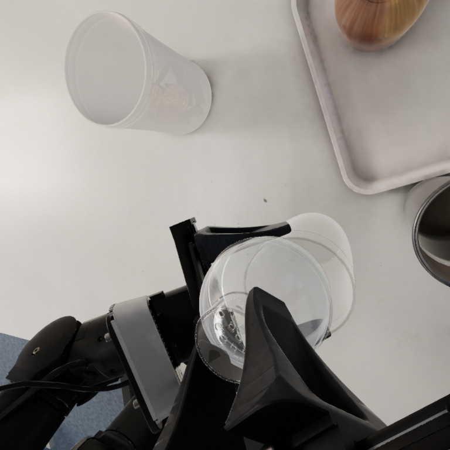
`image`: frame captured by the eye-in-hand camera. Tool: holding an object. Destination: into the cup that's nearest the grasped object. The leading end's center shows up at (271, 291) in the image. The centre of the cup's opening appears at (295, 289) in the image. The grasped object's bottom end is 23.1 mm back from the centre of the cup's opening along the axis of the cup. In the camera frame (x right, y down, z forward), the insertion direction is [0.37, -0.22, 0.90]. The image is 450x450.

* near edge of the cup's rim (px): (316, 243)
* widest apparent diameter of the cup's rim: 110 px
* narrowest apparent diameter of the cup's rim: 95 px
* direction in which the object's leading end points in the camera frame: [0.42, -0.15, 0.90]
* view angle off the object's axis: 26.2 degrees
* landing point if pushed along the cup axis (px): (278, 278)
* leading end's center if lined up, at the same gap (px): (290, 303)
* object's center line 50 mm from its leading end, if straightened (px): (252, 328)
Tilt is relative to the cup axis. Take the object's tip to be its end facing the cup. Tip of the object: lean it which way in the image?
Left
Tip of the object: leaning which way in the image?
Right
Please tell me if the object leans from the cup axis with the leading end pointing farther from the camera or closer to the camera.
farther
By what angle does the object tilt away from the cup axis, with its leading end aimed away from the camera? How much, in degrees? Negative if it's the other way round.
2.7
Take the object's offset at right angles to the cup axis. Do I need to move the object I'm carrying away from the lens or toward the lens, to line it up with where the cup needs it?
I need to move it away from the lens.
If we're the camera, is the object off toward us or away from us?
toward us
